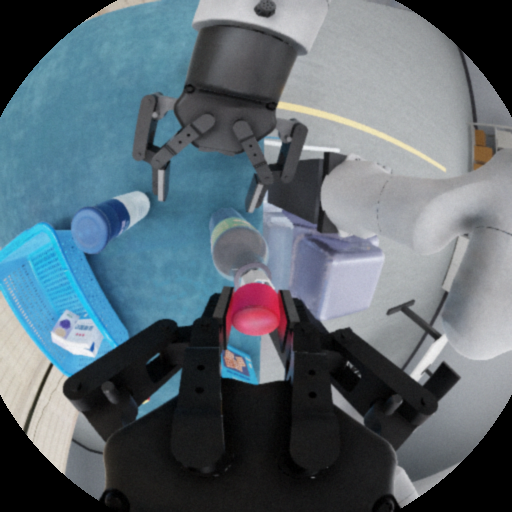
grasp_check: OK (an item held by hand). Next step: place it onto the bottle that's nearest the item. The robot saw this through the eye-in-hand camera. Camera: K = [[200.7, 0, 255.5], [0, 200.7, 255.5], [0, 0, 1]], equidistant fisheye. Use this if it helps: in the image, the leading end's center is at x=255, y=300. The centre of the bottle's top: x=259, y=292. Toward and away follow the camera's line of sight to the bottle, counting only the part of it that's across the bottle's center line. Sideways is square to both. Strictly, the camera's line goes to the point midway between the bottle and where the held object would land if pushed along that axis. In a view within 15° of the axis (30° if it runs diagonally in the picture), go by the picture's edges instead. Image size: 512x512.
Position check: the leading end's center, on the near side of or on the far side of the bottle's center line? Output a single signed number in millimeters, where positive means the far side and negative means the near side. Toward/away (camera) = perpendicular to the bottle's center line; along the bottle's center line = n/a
-8.9
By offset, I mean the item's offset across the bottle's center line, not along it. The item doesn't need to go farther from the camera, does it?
Yes, it does.
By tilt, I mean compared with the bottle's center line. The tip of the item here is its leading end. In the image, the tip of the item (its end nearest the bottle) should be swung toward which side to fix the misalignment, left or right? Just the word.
left
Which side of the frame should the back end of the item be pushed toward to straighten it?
Right
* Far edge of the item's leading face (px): x=262, y=314
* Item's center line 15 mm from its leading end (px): x=255, y=317
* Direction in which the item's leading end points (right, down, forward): [0.01, -0.53, 0.85]
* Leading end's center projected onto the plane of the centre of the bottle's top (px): x=249, y=286
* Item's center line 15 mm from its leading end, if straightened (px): x=261, y=314
